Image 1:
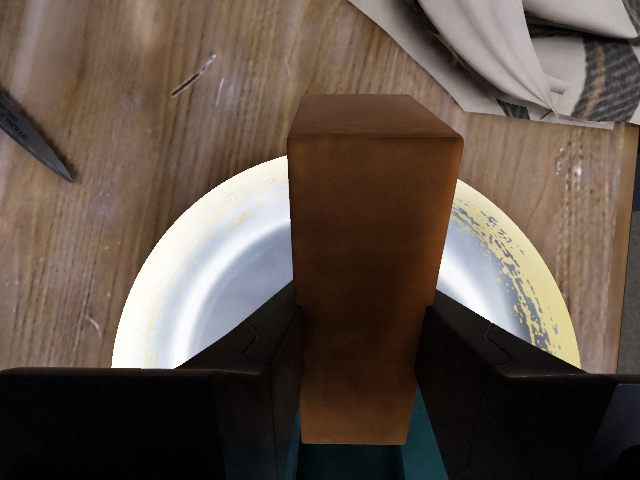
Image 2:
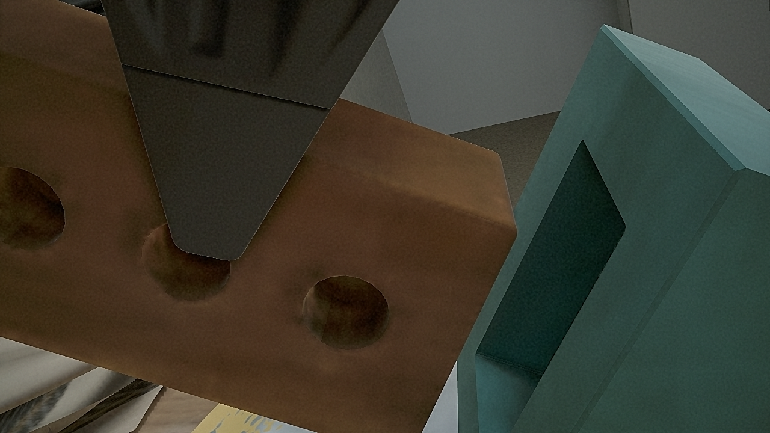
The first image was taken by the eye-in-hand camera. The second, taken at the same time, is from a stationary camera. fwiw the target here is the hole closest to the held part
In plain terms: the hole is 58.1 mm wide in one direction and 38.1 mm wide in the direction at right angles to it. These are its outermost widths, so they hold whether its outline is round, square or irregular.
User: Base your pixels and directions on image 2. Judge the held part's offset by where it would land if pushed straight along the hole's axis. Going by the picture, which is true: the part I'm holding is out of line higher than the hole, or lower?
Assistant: lower

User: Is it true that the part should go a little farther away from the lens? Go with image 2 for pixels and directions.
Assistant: No

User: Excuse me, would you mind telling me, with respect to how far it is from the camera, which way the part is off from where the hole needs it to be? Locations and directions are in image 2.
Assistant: Too far from the camera
